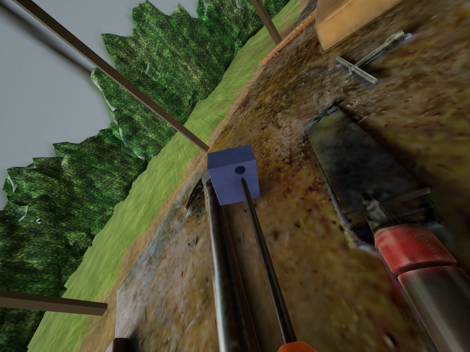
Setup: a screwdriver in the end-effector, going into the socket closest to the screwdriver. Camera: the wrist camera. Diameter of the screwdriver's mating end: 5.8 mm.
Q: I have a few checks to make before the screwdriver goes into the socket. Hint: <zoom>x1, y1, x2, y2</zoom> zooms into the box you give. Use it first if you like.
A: <zoom>190, 130, 290, 230</zoom>
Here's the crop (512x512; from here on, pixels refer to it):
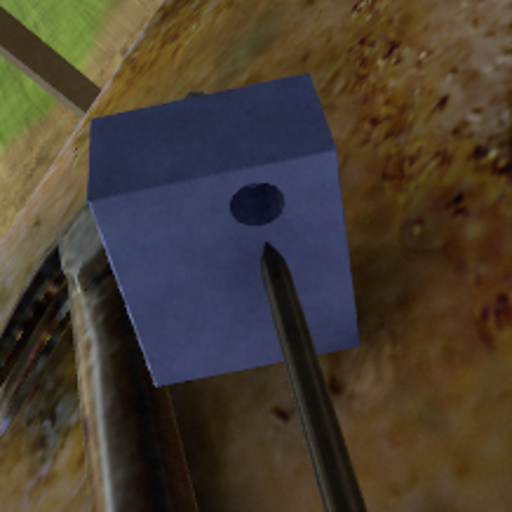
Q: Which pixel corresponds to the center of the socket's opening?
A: (257, 204)
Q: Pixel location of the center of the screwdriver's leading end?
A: (266, 244)
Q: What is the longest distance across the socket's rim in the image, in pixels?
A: 55
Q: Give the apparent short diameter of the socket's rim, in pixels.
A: 43
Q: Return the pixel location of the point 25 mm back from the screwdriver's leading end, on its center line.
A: (289, 321)
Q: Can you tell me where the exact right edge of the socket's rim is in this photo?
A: (284, 199)
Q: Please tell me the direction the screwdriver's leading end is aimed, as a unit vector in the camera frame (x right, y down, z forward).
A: [-0.12, -0.54, 0.83]
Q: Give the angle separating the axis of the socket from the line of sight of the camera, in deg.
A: 38
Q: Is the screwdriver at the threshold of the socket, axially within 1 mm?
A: no
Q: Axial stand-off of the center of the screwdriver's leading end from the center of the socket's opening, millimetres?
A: 9.2 mm
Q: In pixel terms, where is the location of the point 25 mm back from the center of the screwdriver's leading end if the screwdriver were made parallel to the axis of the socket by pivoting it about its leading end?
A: (285, 333)
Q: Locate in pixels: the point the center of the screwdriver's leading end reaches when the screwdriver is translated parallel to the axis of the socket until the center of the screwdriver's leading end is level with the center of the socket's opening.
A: (260, 215)
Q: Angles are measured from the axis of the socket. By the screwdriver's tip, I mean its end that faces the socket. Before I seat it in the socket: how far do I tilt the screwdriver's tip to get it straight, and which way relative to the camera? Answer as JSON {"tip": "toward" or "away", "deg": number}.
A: {"tip": "toward", "deg": 6}
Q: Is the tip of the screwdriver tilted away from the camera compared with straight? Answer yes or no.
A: yes
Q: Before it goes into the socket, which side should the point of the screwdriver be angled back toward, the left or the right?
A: It should be angled back toward the right.
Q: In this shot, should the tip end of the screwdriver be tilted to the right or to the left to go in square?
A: It should be tilted to the right.
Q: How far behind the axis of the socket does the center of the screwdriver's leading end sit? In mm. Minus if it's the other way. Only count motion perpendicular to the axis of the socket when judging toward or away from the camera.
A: +3.0
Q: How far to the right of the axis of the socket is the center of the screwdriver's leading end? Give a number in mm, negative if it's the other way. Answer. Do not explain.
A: +0.2
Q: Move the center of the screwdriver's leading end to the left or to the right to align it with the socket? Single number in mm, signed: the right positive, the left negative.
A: -0.2
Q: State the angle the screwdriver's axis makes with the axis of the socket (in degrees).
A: 7
